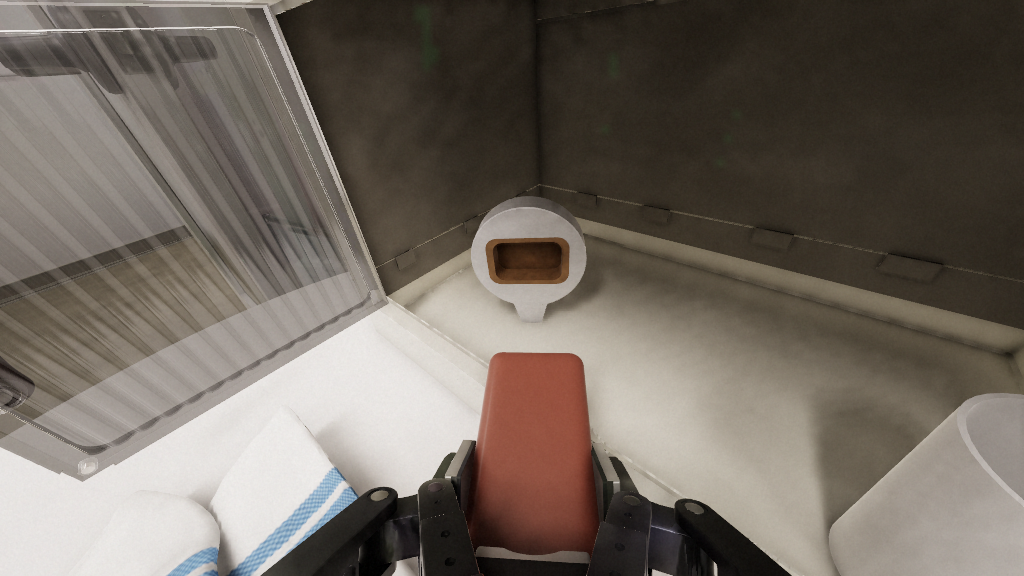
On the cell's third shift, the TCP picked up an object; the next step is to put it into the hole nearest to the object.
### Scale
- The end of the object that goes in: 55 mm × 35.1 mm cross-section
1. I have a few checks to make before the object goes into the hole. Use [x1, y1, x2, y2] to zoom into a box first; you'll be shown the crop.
[220, 36, 760, 576]
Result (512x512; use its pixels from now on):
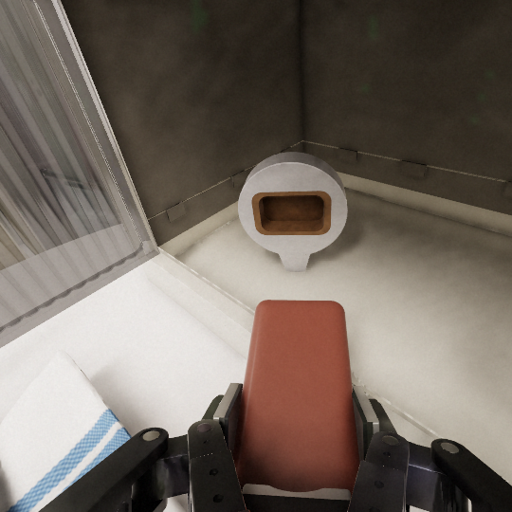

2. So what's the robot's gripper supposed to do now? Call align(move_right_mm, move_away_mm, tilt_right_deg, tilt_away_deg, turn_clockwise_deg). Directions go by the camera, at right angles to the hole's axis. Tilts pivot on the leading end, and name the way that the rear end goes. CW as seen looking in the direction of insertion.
align(-13.2, -9.7, -2, -6, -1)

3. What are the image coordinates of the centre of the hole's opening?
(291, 214)

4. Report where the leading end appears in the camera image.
(299, 311)

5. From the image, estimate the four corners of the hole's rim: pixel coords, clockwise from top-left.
(257, 196), (324, 194), (324, 231), (262, 231)

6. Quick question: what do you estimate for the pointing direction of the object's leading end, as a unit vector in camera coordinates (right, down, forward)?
[0.08, -0.68, 0.73]

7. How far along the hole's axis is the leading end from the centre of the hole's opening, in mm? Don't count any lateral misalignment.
99.9 mm

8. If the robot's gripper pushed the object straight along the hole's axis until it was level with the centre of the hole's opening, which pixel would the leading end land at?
(305, 224)

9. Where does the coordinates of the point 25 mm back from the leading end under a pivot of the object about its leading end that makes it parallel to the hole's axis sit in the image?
(297, 345)
